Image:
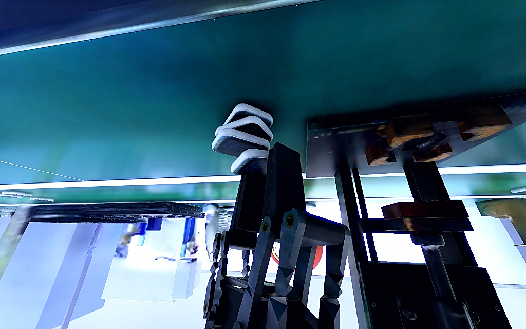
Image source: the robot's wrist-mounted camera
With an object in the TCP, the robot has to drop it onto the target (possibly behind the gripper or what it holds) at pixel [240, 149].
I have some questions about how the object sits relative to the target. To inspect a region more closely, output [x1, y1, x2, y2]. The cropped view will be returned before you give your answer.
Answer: [150, 90, 320, 260]
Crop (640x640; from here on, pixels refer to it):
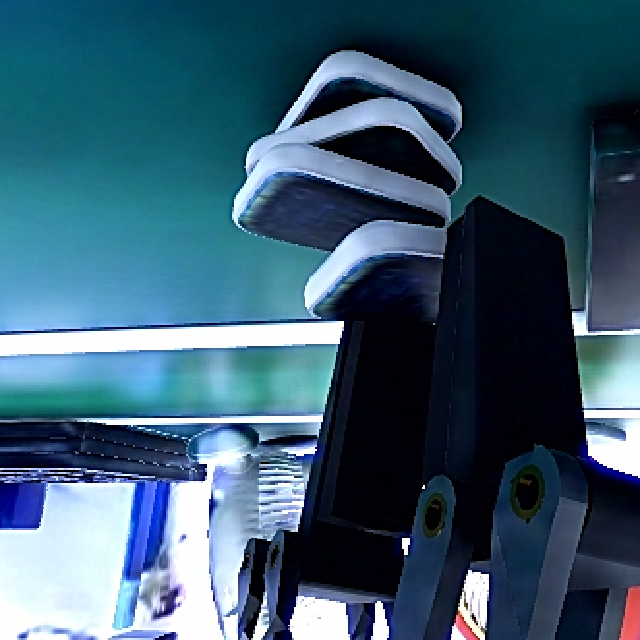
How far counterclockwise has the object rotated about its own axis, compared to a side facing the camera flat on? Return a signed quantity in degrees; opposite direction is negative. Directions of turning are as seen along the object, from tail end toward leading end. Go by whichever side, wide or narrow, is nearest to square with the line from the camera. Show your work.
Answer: Across its leading end, its midline runs from [336, 246] to [482, 262]
Square to the camera, that would run from [330, 270] to [498, 239]
So it's rolled about 35° clockwise
Answer: -35
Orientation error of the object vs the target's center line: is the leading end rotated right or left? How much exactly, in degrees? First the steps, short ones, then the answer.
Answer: Leading end at [414, 254]
10 mm back along its center line: [421, 292]
If it were straight, that would be at [414, 294]
The difference has a component of 7.5 px right
At about 4.26 px/mm, that's 7.5 / 4.26 = 1.8 mm
Its tail end leans asin(1.8 / 10) = 10° that way, so its leading end points left
Answer: 10° left
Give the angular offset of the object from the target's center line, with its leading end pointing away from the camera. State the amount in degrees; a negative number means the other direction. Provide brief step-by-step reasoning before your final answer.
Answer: Leading end at [414, 254]
10 mm back along its center line: [421, 292]
If it were straight, that would be at [414, 294]
The difference has a component of 0.7 px toward the camera
At about 1.51 px/mm, that's 0.7 / 1.51 = 0.5 mm
Its tail end leans asin(0.5 / 10) = 3° that way, so its leading end points away from the camera
Answer: +3
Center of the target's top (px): [340, 225]
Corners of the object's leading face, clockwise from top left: [367, 211], [519, 234], [449, 286], [310, 275]
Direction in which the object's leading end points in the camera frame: [-0.17, -0.90, 0.39]
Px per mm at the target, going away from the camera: 1.8
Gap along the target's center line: 8.4 mm
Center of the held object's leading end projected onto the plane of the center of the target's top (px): [415, 223]
